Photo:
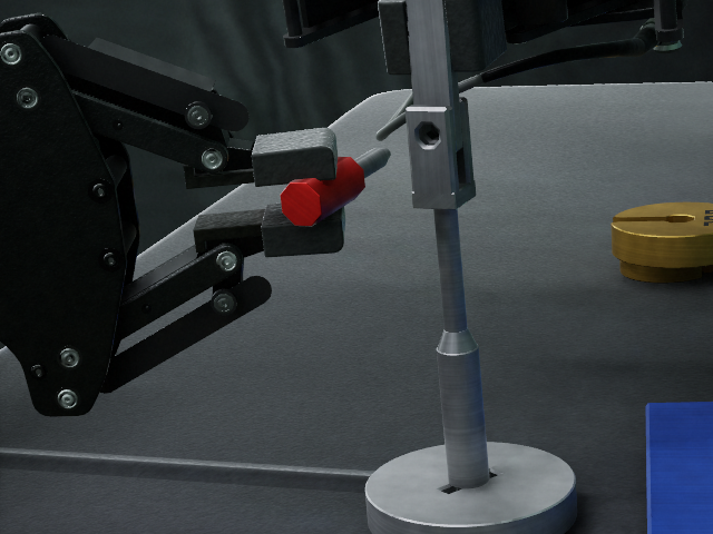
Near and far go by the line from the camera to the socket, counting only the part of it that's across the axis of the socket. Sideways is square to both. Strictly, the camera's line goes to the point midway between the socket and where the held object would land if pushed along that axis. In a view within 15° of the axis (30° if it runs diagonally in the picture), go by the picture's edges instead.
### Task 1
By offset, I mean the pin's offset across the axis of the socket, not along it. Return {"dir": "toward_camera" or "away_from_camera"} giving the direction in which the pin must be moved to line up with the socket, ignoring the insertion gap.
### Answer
{"dir": "toward_camera"}
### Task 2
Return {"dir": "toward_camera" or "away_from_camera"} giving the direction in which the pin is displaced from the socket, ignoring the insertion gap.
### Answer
{"dir": "away_from_camera"}
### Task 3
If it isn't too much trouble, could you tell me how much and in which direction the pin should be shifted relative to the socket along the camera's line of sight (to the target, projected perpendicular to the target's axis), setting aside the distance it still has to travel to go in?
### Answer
3.0 mm toward the camera
